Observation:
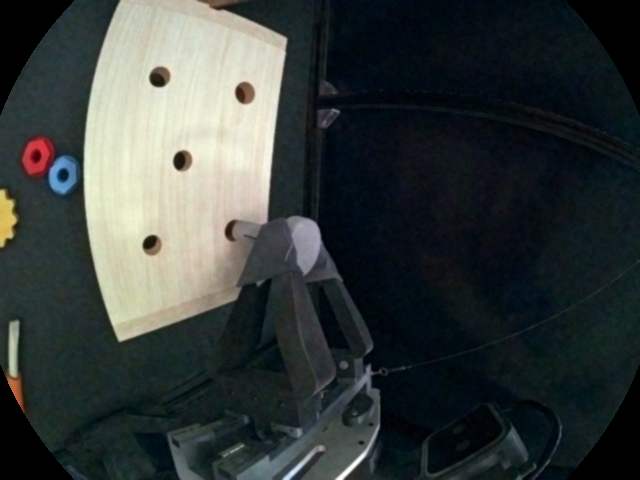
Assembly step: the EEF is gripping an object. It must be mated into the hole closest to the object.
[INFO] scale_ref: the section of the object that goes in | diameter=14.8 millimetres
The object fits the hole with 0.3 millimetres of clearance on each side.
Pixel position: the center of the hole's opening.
[234, 230]
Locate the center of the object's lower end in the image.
[240, 230]
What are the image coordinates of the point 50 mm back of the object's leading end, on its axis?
[298, 247]
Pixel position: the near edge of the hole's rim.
[225, 226]
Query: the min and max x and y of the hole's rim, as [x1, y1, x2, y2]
[224, 219, 243, 241]
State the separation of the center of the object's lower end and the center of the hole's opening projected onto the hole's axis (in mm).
4 mm
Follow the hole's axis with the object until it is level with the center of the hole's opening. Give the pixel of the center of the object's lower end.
[236, 229]
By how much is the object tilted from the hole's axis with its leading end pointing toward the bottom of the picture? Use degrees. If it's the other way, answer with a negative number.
+5
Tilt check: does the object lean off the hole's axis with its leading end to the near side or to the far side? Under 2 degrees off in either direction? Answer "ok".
Near side
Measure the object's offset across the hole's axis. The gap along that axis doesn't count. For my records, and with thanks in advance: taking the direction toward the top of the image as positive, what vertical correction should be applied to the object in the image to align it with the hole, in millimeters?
-2 mm
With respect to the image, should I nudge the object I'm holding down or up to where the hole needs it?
down
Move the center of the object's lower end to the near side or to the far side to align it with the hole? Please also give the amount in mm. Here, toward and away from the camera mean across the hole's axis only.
Near side, 2 mm
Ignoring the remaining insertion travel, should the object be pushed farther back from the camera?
No.
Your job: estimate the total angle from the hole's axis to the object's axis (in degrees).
7 degrees
